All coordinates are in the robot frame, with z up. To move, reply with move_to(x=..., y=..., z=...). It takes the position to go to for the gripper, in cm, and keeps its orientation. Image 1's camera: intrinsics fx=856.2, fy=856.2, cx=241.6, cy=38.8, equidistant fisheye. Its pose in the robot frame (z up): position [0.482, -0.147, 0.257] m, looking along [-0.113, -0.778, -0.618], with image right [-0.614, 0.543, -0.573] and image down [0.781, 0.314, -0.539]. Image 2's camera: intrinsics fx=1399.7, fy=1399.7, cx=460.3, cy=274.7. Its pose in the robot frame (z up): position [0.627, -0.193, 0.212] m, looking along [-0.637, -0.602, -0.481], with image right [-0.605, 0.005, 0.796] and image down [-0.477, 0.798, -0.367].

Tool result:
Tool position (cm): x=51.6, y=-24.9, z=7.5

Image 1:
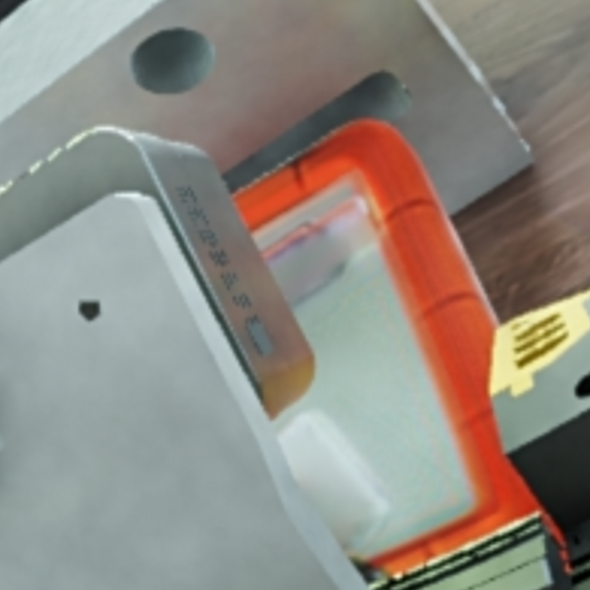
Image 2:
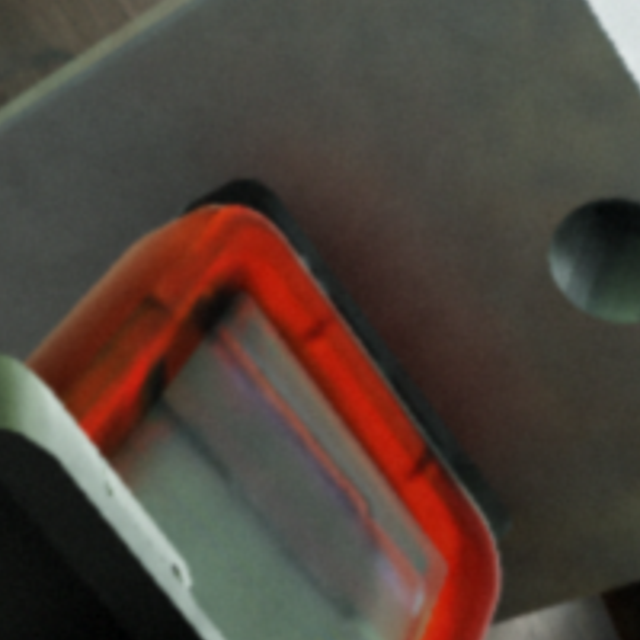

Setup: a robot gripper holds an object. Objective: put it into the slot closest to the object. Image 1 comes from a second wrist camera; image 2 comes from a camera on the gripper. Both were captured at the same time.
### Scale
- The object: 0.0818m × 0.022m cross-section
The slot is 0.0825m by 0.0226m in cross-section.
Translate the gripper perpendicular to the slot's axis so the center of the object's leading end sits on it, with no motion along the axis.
move_to(x=51.2, y=-24.7, z=6.6)
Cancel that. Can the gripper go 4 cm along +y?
move_to(x=51.6, y=-20.9, z=7.5)
